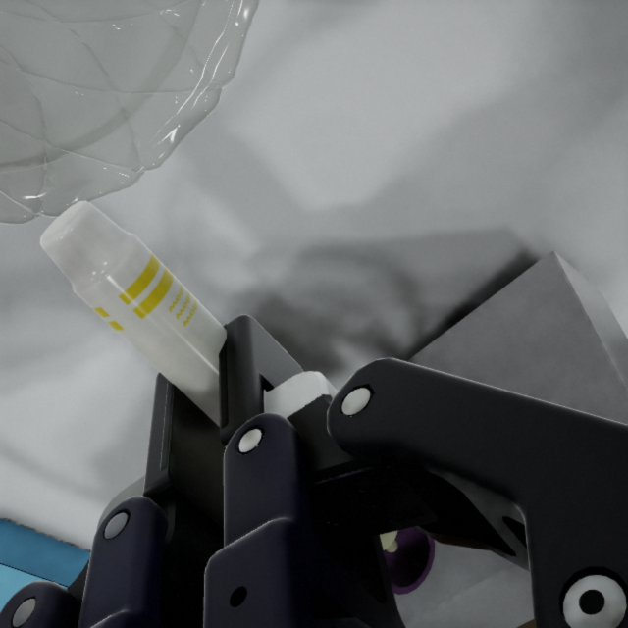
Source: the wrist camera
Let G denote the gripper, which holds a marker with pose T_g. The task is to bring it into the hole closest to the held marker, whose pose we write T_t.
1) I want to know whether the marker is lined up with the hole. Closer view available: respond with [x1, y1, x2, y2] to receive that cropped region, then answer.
[340, 488, 480, 628]
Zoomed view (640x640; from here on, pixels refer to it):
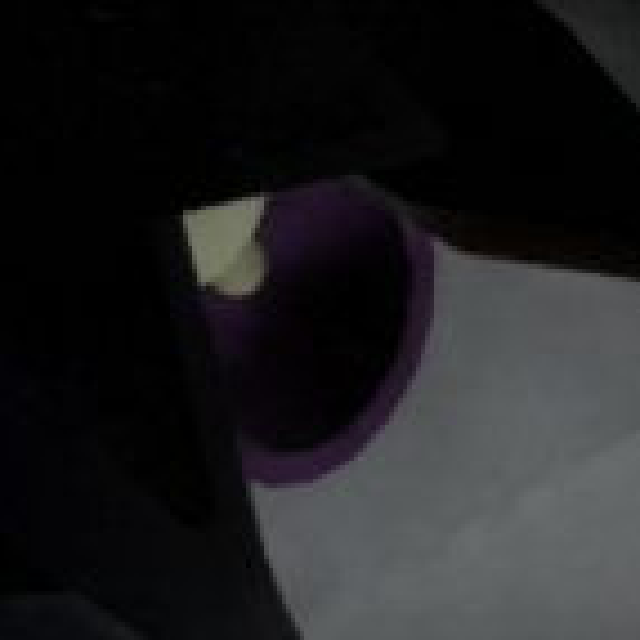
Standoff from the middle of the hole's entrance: 1.3 mm
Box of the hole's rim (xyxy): [201, 174, 409, 453]
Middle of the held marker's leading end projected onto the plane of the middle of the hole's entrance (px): (268, 287)
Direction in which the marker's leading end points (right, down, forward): [0.57, 0.66, 0.48]
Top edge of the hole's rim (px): (356, 177)
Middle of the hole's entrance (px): (303, 311)
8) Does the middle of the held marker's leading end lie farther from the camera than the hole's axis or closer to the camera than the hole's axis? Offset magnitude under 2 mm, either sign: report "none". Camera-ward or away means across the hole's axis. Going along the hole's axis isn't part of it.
Farther
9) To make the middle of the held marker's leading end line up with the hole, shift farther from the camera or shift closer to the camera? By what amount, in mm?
Closer, 3.1 mm
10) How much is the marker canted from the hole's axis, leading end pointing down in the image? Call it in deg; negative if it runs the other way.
14
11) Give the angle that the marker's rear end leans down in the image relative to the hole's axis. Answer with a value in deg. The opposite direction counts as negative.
-14
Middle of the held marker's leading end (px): (251, 280)
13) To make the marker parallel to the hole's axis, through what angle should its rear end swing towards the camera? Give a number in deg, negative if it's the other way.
-5
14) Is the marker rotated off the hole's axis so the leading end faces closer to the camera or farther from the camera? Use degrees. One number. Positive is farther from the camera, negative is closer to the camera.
5
